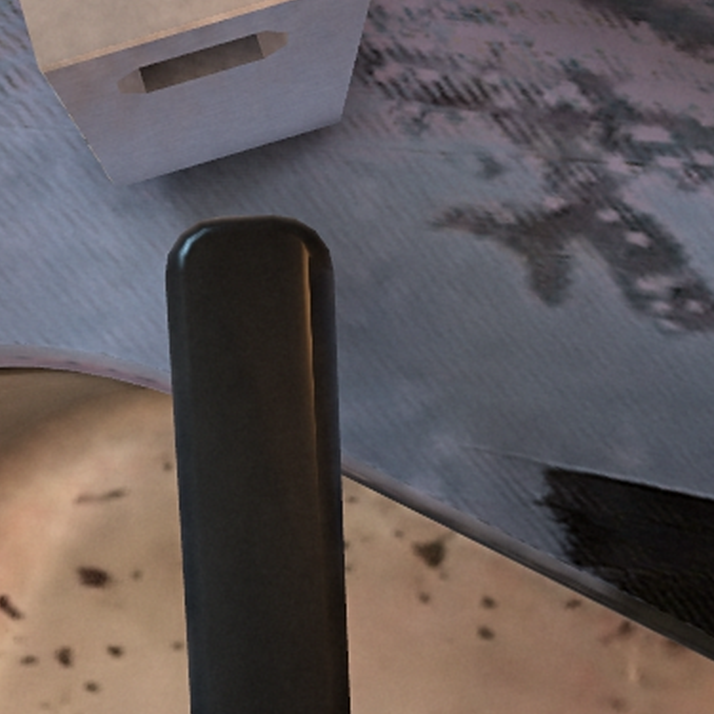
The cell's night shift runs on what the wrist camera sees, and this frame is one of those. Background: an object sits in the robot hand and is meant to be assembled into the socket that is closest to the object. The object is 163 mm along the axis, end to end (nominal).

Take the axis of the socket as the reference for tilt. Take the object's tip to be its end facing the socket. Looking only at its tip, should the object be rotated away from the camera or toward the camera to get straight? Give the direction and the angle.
Toward the camera, 4°
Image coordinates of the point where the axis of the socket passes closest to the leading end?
x=249, y=217
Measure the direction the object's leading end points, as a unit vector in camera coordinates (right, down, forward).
[-0.04, -0.97, 0.26]
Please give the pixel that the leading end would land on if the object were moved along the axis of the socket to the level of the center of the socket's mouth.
x=199, y=65
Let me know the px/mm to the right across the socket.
9.2
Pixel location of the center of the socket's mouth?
x=203, y=63
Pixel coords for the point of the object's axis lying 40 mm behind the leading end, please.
x=263, y=611
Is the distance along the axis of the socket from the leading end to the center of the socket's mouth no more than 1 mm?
No
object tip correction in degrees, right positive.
-14
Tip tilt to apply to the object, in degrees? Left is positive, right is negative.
+14°
